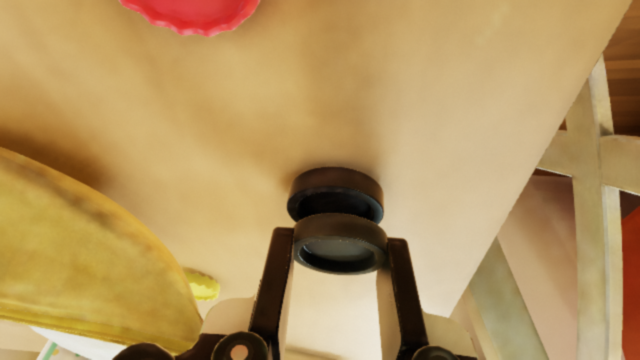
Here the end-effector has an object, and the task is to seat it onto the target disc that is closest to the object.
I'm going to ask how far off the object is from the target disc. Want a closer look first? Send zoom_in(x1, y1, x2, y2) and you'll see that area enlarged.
zoom_in(220, 100, 440, 320)
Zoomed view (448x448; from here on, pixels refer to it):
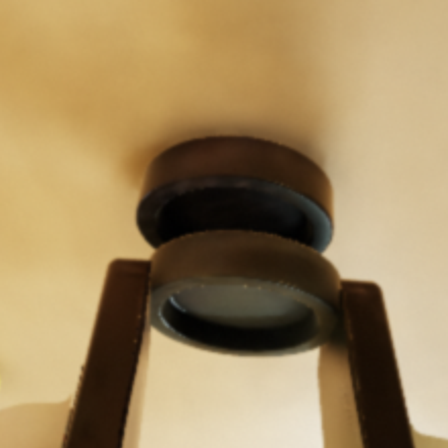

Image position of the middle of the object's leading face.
(243, 278)

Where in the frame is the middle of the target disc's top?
(233, 231)

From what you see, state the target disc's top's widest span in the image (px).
199 px

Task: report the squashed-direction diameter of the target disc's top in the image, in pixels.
101 px

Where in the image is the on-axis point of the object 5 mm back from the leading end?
(240, 306)

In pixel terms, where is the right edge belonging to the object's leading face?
(340, 287)

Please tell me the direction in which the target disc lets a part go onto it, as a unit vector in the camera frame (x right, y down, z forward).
[0.09, -0.81, 0.58]

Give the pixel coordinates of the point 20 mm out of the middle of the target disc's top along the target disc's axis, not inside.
(223, 351)

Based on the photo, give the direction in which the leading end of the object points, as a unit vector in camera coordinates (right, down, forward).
[0.11, -0.82, 0.57]

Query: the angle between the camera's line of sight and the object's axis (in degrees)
64 deg

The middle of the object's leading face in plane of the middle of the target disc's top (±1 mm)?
No

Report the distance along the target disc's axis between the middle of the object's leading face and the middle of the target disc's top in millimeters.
4.8 mm

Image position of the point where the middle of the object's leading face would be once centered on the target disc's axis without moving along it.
(231, 257)

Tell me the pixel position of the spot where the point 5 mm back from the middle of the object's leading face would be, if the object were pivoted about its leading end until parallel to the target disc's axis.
(241, 306)

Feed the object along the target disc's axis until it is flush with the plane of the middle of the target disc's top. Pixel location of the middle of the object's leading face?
(244, 252)

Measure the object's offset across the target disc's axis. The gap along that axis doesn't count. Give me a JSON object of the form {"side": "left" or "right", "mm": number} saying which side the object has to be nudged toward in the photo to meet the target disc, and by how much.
{"side": "left", "mm": 2.1}

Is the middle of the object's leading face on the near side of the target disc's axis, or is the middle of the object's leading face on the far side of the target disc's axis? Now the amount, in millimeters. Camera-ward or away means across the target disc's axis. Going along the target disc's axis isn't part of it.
Far side, 6.4 mm

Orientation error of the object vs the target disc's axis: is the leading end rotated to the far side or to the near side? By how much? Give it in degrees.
Near side, 1 deg
